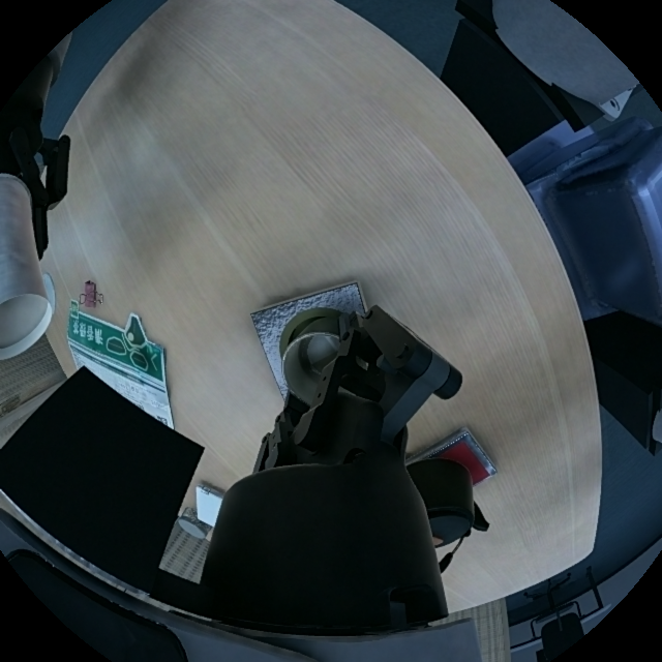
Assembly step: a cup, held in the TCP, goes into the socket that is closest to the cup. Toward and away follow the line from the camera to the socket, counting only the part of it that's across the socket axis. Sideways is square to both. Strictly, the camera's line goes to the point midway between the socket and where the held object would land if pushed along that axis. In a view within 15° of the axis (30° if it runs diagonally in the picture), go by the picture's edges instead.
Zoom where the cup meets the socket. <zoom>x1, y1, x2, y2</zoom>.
<zoom>250, 250, 420, 420</zoom>
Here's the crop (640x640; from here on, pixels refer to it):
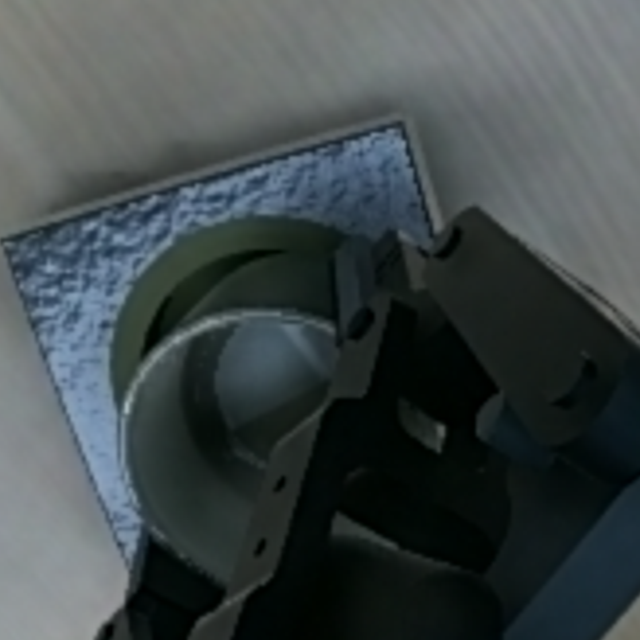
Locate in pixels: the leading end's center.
[313, 381]
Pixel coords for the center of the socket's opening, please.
[274, 386]
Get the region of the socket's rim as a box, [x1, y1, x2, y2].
[140, 249, 415, 509]
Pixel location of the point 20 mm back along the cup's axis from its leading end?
[294, 421]
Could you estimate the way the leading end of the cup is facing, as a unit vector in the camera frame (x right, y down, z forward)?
[0.18, -0.30, 0.93]
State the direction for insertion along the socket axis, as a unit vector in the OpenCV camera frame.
[0.17, -0.29, 0.94]
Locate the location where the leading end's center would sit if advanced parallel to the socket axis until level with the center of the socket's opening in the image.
[315, 377]
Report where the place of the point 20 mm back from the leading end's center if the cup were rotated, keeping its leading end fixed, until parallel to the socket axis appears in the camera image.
[296, 420]
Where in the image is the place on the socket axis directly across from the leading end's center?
[272, 390]
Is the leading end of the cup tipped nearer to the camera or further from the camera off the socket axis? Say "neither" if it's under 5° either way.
neither
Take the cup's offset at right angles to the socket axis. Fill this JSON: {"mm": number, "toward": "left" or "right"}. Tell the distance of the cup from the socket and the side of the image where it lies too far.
{"mm": 7, "toward": "right"}
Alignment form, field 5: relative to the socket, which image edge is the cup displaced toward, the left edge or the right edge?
Right edge
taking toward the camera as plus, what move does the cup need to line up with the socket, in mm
-6 mm
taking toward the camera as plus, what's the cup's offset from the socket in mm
+6 mm
